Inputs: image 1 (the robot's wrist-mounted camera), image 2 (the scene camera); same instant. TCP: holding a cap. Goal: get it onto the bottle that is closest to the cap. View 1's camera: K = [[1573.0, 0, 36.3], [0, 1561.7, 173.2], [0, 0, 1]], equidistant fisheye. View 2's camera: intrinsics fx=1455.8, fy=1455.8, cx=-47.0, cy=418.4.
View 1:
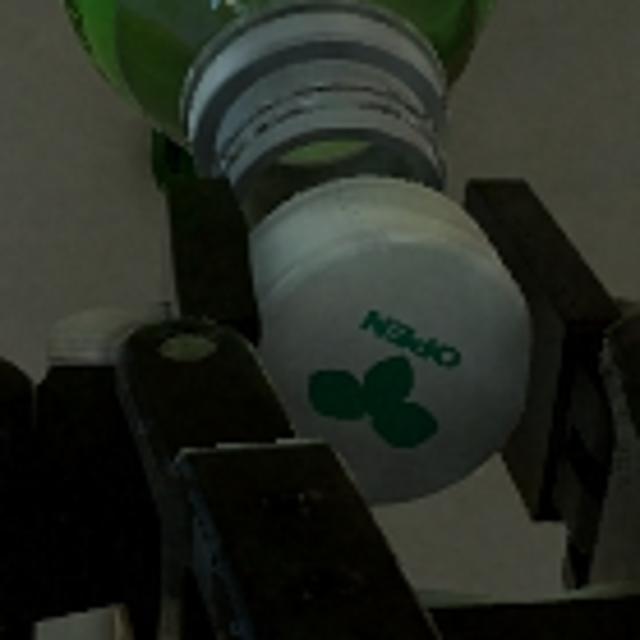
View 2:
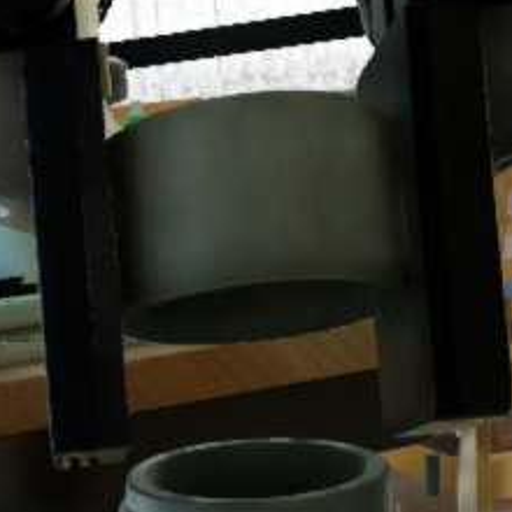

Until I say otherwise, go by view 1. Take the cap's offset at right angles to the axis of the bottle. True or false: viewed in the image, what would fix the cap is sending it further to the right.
False
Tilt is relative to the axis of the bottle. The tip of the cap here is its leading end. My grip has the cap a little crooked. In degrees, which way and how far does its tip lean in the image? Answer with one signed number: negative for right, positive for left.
5°
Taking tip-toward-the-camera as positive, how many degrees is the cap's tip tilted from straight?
-20 degrees
